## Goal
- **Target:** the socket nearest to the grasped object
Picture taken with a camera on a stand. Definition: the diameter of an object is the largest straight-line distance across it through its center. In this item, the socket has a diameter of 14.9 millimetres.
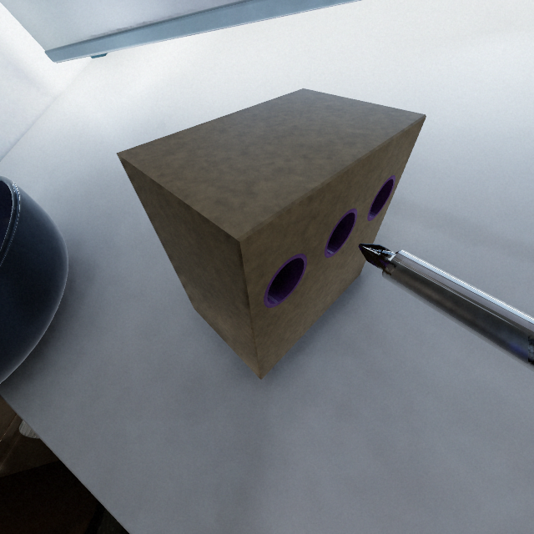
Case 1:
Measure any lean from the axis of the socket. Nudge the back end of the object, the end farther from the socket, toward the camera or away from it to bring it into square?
Away from it

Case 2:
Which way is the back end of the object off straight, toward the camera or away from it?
Toward the camera, by 9°.
